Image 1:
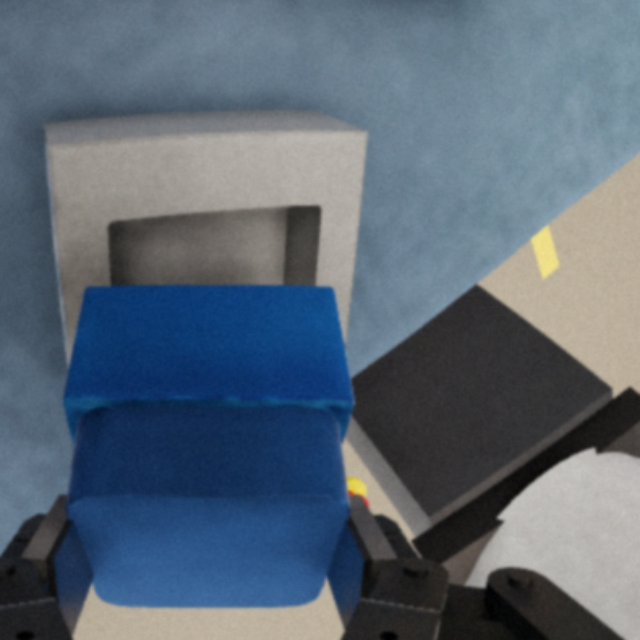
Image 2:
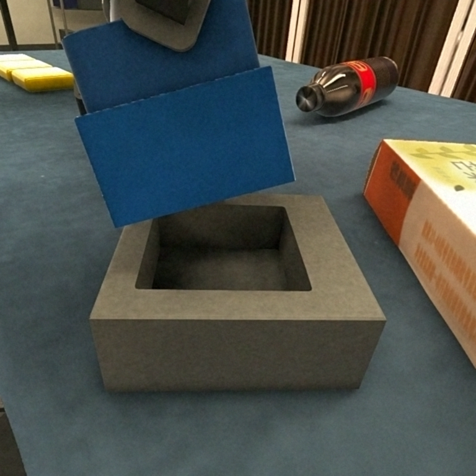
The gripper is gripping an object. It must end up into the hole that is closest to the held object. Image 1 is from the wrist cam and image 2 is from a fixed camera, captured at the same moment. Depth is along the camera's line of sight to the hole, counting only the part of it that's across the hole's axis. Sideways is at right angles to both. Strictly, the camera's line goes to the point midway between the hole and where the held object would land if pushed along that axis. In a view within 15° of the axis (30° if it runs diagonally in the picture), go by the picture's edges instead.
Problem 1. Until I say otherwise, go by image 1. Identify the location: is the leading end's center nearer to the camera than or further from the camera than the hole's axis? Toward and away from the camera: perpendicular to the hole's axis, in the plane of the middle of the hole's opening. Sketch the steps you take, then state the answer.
Image 1: leading end at (209, 370), hole at (217, 311)
Image 2: leading end at (206, 187), hole at (223, 240)
Let g be the gap along the axis, d the offset away from image 1's camera, and s the offset to the right in image 1
s ≈ -11.2 mm
In image 1 it looks 12.7 mm out along the axis: 0.5 g + 0.86 d + 0.05 s = 12.7
In image 2 it looks 21.8 mm out along the axis: 0.83 g - 0.28 d - 0.49 s = 21.8
Solving: g = 20.8 mm, d = 3.3 mm
So: Further
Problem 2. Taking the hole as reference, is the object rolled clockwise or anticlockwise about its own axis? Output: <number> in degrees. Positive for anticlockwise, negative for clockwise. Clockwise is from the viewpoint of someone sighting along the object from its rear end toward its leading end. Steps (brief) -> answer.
Across its leading end, its midline runs from (98, 370) to (320, 371)
Matched to the hole, that would run from (97, 367) to (319, 374)
So it's rolled about 2° anticlockwise
So: 2
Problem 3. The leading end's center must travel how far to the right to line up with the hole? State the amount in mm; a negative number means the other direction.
11.2
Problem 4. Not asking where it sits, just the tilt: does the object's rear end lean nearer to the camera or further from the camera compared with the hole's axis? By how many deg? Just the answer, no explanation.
Further, 9 degrees
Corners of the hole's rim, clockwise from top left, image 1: (106, 220), (322, 204), (306, 385), (121, 413)
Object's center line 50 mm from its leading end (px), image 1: (208, 526)
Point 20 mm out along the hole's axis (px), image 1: (237, 341)
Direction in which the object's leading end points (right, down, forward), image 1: [-0.01, -0.79, 0.61]
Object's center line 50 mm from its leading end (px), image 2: (169, 60)
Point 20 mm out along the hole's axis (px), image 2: (225, 199)
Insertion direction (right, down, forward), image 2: [-0.06, 0.83, 0.55]
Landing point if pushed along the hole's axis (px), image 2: (205, 229)
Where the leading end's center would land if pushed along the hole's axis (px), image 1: (191, 337)
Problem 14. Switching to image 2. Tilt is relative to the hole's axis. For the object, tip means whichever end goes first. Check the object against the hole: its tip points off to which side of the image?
Right
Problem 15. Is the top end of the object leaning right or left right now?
Left
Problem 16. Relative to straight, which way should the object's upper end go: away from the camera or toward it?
Its upper end should go toward the camera.
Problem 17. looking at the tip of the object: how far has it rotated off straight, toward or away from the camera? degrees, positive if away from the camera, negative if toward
-15°
